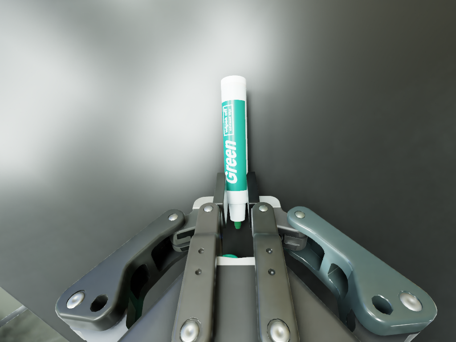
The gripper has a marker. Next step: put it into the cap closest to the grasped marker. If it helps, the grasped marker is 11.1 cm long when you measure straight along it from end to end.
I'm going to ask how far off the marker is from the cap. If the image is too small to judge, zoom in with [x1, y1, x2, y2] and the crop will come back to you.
[180, 140, 310, 270]
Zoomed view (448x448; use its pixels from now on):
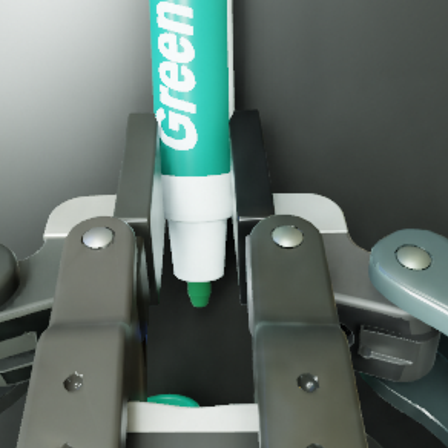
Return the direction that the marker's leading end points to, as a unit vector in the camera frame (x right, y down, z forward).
[0.03, 1.00, 0.06]
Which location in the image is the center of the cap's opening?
(165, 410)
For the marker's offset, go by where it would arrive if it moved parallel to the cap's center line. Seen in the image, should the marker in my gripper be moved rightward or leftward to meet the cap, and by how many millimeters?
Leftward, 9.1 mm
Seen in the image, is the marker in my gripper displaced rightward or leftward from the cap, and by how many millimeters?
Rightward, 9.1 mm
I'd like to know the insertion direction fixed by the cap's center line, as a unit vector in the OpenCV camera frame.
[0.05, 1.00, 0.04]
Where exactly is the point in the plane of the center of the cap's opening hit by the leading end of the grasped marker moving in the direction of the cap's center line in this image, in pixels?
(205, 414)
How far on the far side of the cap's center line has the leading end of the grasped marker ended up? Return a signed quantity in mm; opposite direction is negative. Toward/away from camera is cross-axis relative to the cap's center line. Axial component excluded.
-2.6
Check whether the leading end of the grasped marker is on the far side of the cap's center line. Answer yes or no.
No
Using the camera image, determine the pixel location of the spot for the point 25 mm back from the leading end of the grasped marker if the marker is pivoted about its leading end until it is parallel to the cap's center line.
(194, 194)
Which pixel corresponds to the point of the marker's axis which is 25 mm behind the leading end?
(196, 195)
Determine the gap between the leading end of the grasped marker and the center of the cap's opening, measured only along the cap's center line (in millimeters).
24.9
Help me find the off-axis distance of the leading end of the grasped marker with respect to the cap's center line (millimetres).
9.4
